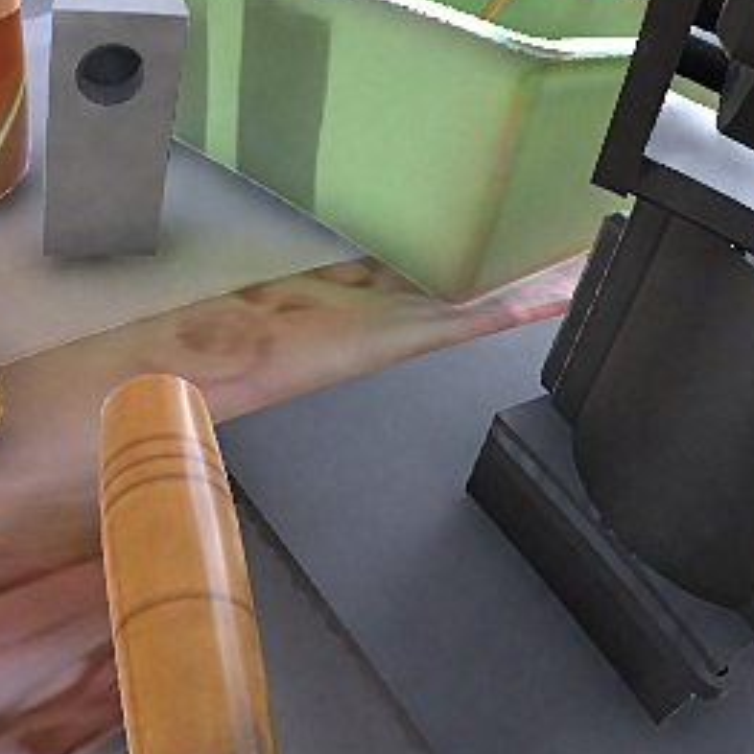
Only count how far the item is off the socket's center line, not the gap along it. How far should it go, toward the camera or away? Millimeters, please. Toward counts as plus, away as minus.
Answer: +14 mm
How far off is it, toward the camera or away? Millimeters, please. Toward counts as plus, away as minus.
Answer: -14 mm
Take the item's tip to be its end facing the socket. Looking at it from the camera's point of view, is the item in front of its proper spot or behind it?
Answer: behind
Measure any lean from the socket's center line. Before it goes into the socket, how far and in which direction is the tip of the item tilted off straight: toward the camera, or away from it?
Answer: 2° away from the camera
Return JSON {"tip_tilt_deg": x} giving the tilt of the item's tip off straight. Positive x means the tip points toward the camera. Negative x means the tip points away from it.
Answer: {"tip_tilt_deg": -2}
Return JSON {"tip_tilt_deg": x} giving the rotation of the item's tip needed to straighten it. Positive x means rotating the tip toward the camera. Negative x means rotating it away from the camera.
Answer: {"tip_tilt_deg": 2}
